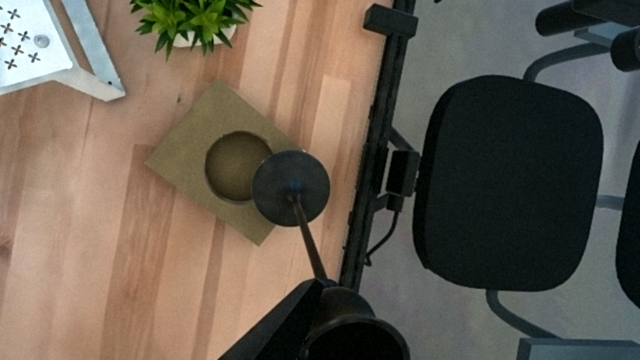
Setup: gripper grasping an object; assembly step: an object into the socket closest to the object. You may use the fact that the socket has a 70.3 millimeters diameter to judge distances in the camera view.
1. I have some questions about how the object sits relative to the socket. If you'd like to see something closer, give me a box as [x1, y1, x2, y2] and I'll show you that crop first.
[160, 10, 510, 360]
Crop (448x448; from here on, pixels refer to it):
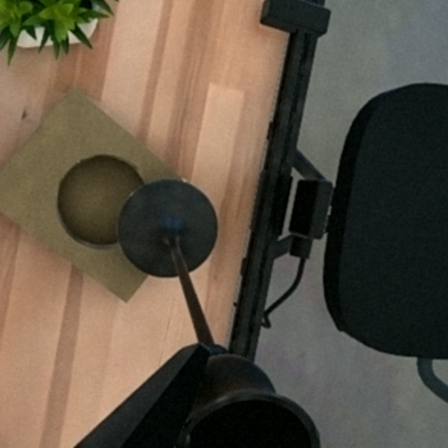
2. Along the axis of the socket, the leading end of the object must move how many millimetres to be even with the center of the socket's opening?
Hard to tell from nearly end-on: about 24 to 60 mm. A side view would help.
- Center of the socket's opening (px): (105, 202)
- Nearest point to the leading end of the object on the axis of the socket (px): (107, 204)
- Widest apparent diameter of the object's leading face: 101 px
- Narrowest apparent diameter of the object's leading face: 97 px
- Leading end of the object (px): (168, 228)
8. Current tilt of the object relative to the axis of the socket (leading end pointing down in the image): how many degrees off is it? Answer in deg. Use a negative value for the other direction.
-6.6
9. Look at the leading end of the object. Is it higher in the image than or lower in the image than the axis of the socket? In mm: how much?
Lower, 16.9 mm
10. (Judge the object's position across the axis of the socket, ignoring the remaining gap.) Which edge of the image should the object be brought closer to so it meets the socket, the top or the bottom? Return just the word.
top
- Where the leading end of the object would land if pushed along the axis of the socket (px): (160, 224)
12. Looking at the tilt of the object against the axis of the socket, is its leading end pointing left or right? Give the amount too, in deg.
Right, 6.0°
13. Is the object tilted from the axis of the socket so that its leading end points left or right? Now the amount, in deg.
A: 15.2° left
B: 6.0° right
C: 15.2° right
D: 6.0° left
B
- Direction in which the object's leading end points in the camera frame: [-0.15, -0.19, 0.97]
